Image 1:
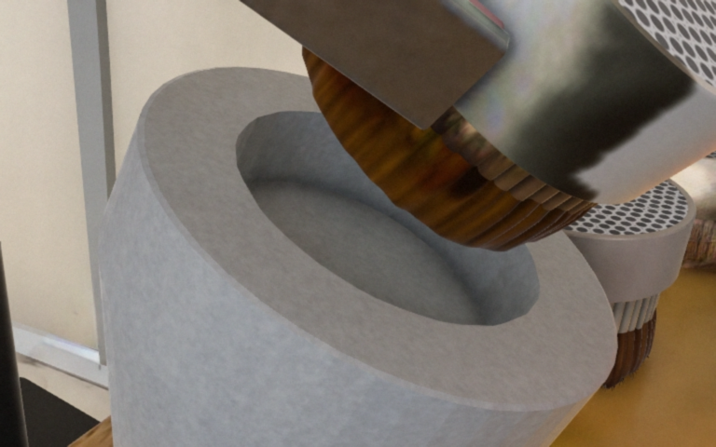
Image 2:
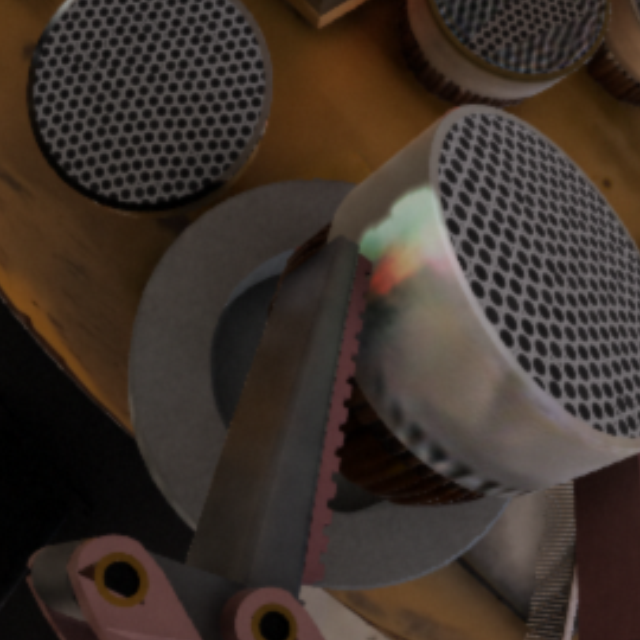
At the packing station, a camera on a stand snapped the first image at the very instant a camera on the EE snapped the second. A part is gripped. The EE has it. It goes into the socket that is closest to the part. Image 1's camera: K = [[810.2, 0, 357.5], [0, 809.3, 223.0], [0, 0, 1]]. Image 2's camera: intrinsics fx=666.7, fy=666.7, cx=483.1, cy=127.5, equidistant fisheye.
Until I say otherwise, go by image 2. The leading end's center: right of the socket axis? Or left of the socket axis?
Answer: right
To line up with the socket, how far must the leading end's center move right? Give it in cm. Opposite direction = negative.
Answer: -0.18
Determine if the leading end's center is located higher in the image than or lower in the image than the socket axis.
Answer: lower
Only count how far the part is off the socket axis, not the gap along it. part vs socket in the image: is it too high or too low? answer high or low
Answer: low
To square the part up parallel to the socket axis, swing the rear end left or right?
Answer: left
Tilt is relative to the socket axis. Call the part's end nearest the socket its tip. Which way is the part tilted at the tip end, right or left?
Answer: Left
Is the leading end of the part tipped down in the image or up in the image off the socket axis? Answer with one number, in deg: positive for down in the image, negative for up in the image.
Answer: +12
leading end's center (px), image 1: [436, 106]
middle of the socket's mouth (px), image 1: [393, 206]
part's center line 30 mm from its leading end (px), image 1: [535, 21]
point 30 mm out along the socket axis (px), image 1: [453, 103]
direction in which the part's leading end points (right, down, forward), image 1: [-0.60, 0.47, 0.64]
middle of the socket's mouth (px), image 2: [351, 372]
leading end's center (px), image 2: [393, 365]
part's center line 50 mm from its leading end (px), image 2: [547, 276]
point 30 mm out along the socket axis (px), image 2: [390, 347]
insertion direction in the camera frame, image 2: [-0.49, 0.51, 0.71]
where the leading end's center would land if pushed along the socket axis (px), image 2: [356, 386]
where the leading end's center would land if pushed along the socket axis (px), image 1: [379, 204]
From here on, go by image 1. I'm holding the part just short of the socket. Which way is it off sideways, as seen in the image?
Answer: Left.
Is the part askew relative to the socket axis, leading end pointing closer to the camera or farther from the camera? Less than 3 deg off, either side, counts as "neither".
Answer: farther
